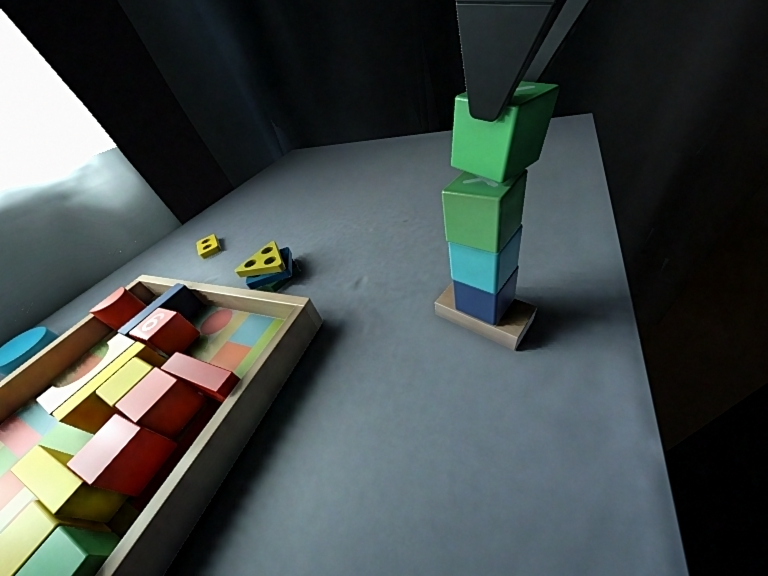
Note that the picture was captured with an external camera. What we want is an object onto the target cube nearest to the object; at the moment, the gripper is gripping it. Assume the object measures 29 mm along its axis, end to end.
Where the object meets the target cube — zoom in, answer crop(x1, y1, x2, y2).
crop(420, 50, 600, 230)
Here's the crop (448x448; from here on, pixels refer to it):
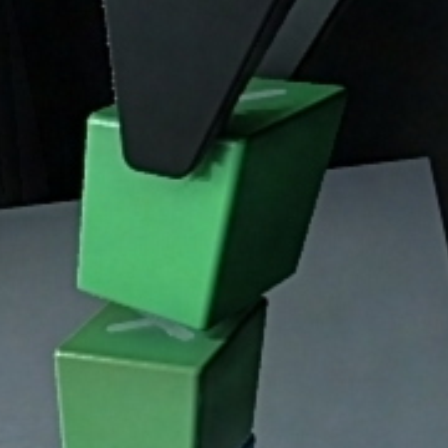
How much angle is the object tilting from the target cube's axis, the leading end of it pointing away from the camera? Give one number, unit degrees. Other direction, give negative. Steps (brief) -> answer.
If it were straight, the object would be seen about 67° from end-on
It's seen about 66° from end-on
Its back end leans 67 - 66 = 1° towards the camera, so its leading end points away from the camera
Answer: 1
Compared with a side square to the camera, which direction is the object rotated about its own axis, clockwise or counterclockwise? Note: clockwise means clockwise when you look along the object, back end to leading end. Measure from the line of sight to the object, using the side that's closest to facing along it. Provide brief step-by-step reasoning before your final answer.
Across its leading end, its midline runs from (121, 264) to (254, 303)
Square to the camera, that would run from (105, 280) to (267, 285)
So it's rolled about 31° clockwise
Answer: Clockwise
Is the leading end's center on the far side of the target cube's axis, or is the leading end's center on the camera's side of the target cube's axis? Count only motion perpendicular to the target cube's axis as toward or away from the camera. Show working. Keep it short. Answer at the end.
Leading end at (183, 282), target cube at (159, 322)
Gap along the axis ≈ 2.6 mm
Pushed straight on, it lands at (183, 296)
Its miss has a component of 23.5 px away from the camera
Scale that way ≈ 2.31 px/mm
Offset = 23.5 / 2.31 = 10.2 mm
Answer: Far side
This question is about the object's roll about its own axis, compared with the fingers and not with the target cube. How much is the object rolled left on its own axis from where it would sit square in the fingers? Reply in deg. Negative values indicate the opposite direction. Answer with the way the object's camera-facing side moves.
11
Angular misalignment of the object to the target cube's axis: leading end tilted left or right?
Left
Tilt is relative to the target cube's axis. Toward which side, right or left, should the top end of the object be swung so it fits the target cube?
left
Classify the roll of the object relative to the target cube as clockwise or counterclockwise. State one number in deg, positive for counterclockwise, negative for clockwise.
-10
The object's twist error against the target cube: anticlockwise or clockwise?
The twist error is clockwise.
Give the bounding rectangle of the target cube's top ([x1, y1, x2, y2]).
[49, 283, 272, 370]
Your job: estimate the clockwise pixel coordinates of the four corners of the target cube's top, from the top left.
(49, 350), (124, 283), (272, 292), (203, 370)
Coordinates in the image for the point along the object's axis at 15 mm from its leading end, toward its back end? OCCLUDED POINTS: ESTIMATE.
(198, 197)
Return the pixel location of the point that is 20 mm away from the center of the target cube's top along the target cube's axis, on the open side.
(161, 206)
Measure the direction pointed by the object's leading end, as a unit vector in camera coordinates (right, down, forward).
[0.11, 0.67, 0.73]
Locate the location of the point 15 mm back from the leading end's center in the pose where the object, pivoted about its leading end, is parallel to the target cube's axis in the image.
(186, 197)
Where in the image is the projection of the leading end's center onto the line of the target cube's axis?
(159, 308)
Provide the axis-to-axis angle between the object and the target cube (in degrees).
8
